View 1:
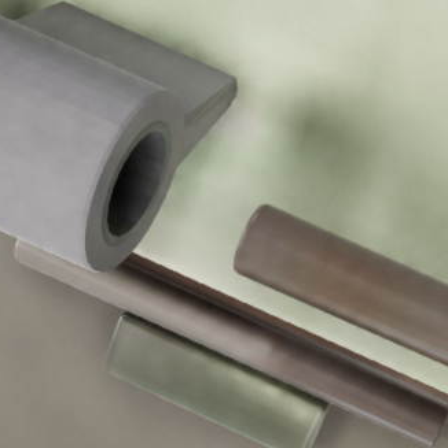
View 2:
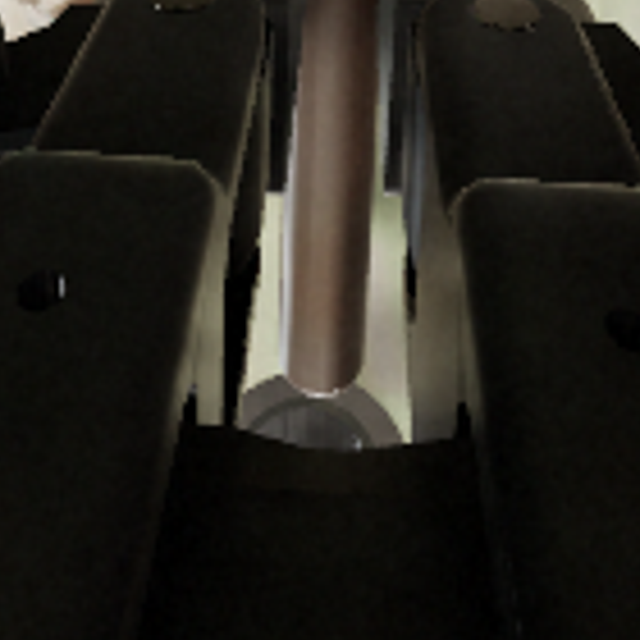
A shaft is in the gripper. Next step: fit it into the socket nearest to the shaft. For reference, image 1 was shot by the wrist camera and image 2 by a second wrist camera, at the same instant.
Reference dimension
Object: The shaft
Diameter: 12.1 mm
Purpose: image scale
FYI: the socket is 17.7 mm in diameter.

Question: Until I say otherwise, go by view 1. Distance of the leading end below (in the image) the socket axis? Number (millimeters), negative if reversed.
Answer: 0.4
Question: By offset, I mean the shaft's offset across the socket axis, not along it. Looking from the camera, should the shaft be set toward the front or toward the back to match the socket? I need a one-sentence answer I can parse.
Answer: It should be set toward the front.
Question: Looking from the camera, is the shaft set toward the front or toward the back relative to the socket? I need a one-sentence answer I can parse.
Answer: It is set toward the back.
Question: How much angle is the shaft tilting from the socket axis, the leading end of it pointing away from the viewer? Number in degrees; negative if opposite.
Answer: -1
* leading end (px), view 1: (247,236)
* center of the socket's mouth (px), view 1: (137,184)
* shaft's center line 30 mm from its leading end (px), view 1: (420,312)
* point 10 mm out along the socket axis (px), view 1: (196,210)
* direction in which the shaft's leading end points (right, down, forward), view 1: [-0.91, -0.41, -0.02]
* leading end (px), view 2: (321,358)
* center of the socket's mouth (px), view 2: (305,469)
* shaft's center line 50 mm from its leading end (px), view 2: (334,34)
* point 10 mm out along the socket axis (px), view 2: (306,413)
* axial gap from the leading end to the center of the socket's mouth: 18.4 mm
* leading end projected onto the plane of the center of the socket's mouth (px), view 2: (319,461)
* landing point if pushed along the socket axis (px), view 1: (141,188)
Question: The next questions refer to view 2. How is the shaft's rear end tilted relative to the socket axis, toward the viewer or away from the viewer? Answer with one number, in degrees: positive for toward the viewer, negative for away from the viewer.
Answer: -1
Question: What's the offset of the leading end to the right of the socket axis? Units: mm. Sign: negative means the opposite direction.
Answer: 1.9
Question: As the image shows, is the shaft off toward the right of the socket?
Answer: Yes
